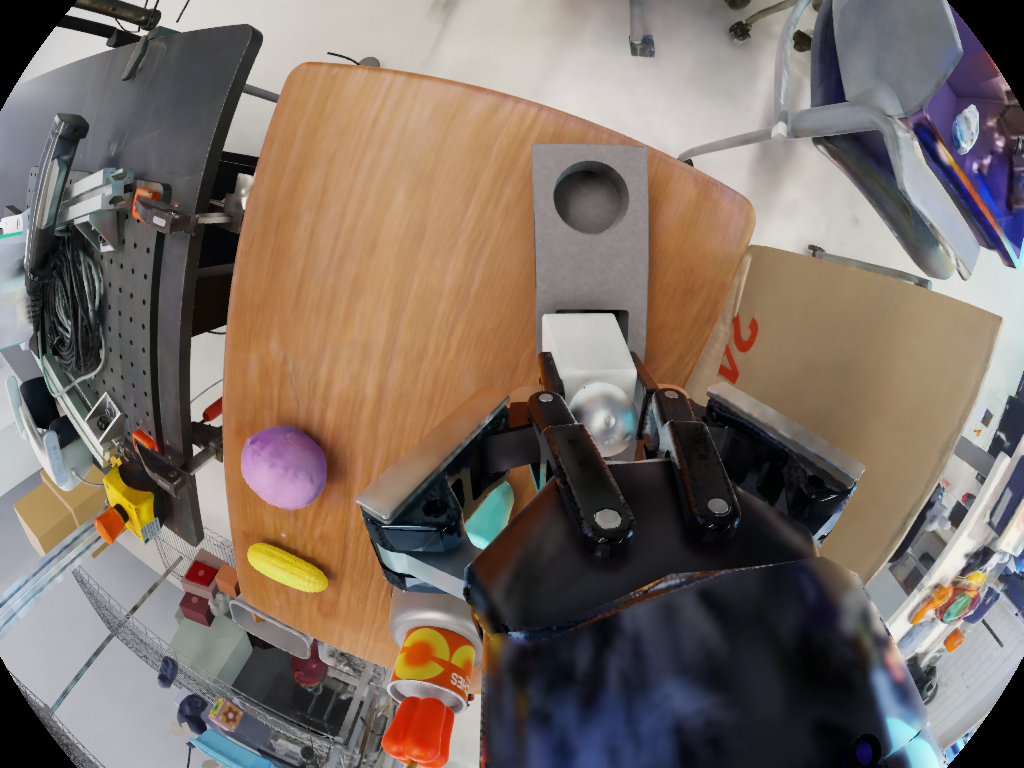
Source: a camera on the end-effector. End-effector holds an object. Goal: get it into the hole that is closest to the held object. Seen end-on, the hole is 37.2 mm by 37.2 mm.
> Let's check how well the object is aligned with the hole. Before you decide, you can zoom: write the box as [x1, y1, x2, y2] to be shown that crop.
[440, 270, 670, 500]
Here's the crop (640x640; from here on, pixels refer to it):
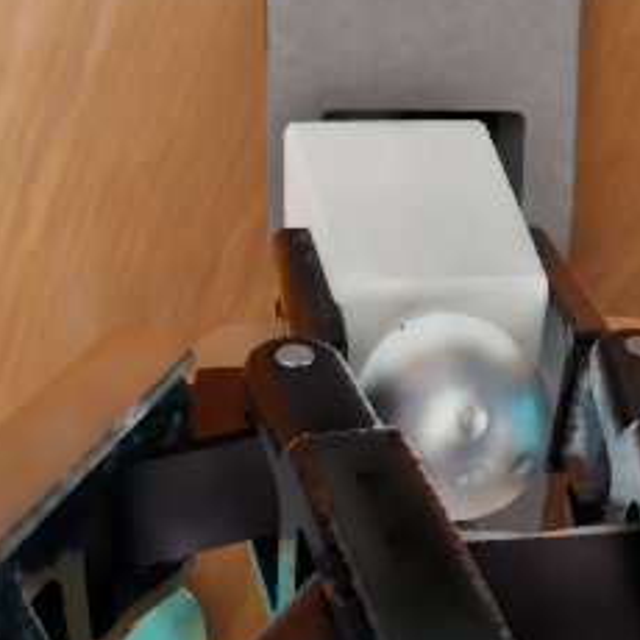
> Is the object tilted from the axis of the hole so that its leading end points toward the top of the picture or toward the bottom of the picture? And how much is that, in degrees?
up, 8.9°
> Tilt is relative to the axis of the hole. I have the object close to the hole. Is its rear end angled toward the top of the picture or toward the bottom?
Bottom
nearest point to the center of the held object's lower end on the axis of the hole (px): (425, 216)
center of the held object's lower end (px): (382, 212)
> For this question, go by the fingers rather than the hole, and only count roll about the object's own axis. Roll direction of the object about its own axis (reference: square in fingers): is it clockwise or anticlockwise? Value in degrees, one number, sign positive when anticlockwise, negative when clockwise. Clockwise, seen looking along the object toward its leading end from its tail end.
1.0
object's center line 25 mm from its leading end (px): (404, 274)
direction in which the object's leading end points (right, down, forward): [0.01, -0.48, 0.88]
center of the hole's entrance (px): (422, 210)
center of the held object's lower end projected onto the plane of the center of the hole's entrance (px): (380, 206)
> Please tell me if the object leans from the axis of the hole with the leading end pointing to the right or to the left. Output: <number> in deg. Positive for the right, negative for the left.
-3.8
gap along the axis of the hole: 4.3 mm
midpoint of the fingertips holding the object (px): (406, 282)
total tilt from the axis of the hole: 9.7°
